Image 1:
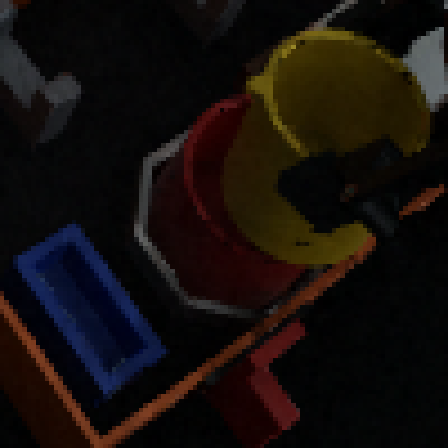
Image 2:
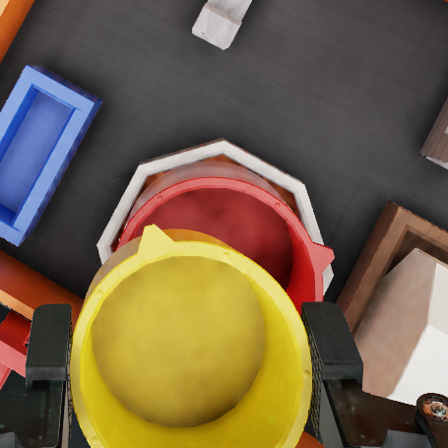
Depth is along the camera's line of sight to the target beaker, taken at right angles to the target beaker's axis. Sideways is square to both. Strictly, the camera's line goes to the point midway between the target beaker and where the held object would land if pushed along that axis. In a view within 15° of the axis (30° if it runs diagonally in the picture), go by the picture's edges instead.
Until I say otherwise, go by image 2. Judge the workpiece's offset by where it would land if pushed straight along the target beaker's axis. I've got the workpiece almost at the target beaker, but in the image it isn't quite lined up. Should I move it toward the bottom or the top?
top

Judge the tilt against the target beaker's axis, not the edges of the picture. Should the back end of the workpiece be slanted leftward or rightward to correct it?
It should be slanted leftward.

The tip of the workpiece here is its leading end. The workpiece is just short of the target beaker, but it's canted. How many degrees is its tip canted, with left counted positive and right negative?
+4°

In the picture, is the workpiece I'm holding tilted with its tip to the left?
Yes

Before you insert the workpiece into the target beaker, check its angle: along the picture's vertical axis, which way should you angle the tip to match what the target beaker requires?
Up

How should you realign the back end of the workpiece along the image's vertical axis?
Tilt it down

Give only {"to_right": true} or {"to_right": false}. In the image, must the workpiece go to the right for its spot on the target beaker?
{"to_right": true}

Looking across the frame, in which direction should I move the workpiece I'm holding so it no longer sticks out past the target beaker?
To the right.

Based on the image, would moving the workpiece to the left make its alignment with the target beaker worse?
Yes
